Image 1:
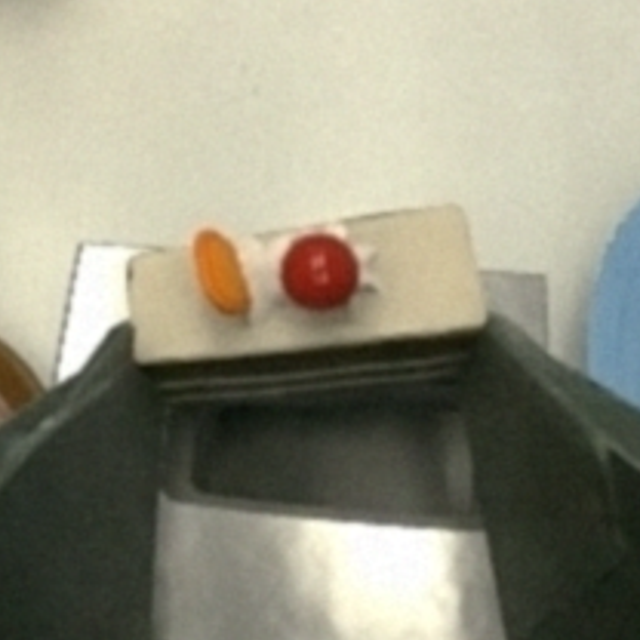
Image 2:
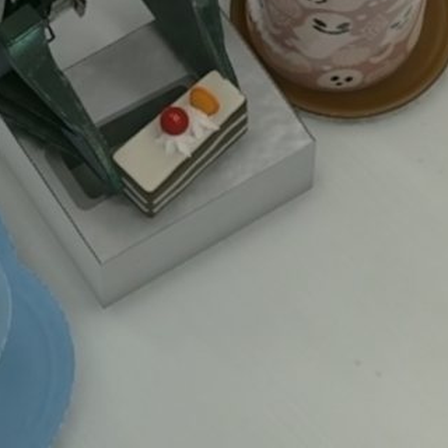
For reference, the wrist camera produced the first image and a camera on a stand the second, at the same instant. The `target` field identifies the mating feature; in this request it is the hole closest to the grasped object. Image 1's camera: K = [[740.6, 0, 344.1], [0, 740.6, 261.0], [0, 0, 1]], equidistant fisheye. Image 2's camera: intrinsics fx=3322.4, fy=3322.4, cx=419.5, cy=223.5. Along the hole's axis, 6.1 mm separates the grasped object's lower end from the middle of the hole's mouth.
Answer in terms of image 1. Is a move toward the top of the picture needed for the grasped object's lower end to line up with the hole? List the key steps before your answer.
Leading end at (303, 343), hole at (347, 446)
Gap along the axis ≈ 6.1 mm
Pushed straight in, it lands at (304, 351)
Its miss has a component of 94.6 px toward the top of the picture
Scale that way ≈ 4.28 px/mm
Offset = 94.6 / 4.28 = 22.1 mm
Final answer: No
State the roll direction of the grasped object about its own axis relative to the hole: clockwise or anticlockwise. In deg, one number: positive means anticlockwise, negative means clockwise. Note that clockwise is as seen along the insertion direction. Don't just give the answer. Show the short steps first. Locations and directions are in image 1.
Across its leading end, its midline runs from (161, 359) to (444, 326)
Matched to the hole, that would run from (162, 331) to (446, 353)
So it's rolled about 12° anticlockwise
Final answer: +12
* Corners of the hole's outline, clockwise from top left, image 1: (202, 367), (498, 387), (496, 519), (187, 499)
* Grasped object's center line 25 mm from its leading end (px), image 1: (304, 304)
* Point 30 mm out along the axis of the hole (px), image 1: (353, 422)
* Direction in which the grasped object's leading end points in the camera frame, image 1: [-0.05, 0.41, 0.91]
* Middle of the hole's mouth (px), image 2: (136, 140)
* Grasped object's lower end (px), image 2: (181, 158)
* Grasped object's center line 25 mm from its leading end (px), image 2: (181, 136)
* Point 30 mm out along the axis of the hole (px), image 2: (135, 112)
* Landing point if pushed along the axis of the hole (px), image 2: (181, 163)
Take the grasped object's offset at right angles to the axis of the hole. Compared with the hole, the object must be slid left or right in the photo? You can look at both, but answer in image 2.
Left
